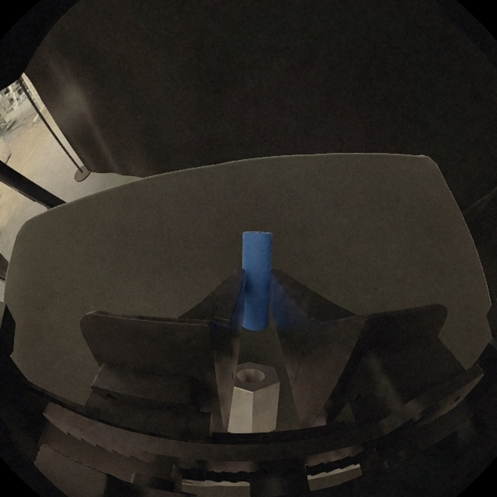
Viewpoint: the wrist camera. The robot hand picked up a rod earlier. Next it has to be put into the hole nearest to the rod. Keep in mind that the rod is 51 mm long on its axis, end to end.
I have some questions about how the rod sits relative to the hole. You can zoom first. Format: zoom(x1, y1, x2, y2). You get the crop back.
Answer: zoom(150, 220, 340, 410)
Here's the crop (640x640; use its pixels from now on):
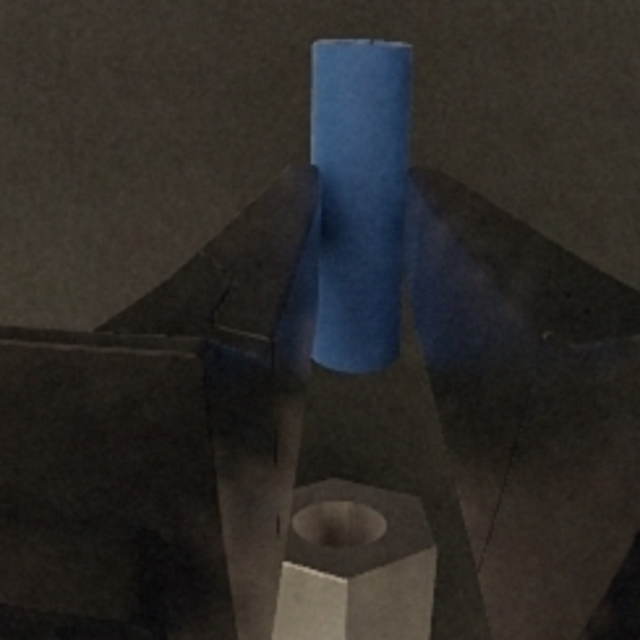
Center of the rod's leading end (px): (355, 357)
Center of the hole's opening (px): (339, 523)
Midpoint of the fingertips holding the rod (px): (352, 199)
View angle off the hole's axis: 58°
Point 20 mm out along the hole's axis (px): (342, 424)
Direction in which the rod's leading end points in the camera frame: [-0.02, 0.99, 0.15]
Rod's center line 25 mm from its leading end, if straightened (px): (358, 205)
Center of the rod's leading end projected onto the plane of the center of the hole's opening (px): (350, 528)
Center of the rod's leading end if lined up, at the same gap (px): (343, 353)
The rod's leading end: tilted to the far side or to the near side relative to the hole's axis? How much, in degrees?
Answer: 9° to the far side
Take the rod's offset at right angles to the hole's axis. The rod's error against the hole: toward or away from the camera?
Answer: Toward
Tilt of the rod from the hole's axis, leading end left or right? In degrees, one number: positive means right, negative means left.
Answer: 0
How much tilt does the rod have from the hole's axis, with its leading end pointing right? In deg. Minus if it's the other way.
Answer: 0
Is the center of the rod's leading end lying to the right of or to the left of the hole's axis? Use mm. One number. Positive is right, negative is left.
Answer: +1.9
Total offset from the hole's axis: 2.5 mm
